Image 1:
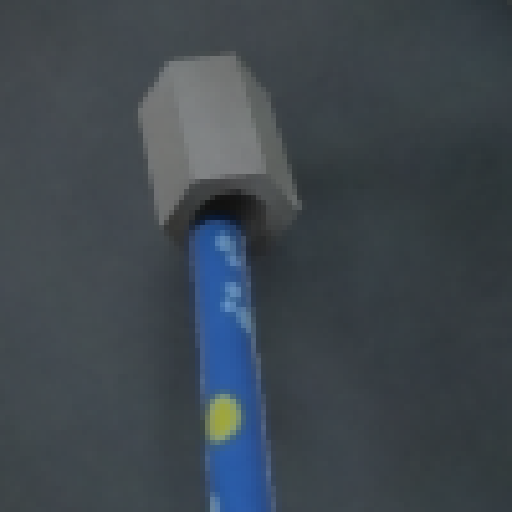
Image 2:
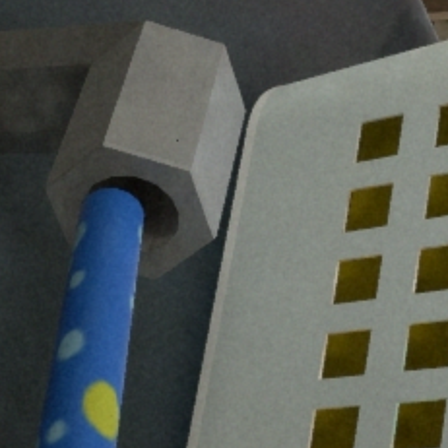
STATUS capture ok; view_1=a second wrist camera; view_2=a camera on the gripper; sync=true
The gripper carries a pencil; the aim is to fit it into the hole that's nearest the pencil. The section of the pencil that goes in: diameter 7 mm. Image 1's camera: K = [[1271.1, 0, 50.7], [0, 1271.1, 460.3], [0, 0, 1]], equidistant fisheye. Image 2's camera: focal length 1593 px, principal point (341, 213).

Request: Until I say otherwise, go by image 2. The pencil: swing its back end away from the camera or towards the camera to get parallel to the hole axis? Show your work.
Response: Leading end at (111, 214)
30 mm back along its center line: (84, 390)
If it were straight, that would be at (47, 416)
The difference has a component of 32.4 px towards the camera
At about 7.4 px/mm, that's 32.4 / 7.4 = 4.4 mm
Its back end leans asin(4.4 / 30) = 8° that way, so its leading end points away from the camera
So: away

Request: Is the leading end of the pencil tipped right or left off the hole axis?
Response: left

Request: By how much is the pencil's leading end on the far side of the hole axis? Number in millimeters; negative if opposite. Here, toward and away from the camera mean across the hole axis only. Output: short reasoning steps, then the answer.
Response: Image 2: leading end at (111, 214), hole at (130, 215)
Image 1: leading end at (216, 240), hole at (230, 219)
Let g be the gap along the axis, d the offset away from image 2's camera, and s the offset to the right in image 2
s ≈ -1.9 mm
In image 2 it looks 0.5 mm out along the axis: 0.65 g + 0.76 d + 0.01 s = 0.5
In image 1 it looks -2.4 mm across the axis (right is positive): 0.78 d + 0.63 s = -2.4
Solving: g = 2.6 mm, d = -1.5 mm
So: -1.5
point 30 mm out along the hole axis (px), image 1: (268, 398)
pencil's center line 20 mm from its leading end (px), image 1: (226, 341)
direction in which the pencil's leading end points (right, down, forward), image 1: [0.03, -0.75, 0.66]
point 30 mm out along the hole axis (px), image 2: (70, 412)
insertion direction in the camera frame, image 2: [0.09, -0.62, 0.78]
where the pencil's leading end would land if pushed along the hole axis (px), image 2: (116, 199)
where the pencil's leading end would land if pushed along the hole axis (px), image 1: (213, 225)

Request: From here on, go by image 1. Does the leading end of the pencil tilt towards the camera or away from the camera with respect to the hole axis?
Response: away

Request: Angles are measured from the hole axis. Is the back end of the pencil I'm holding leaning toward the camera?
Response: Yes.
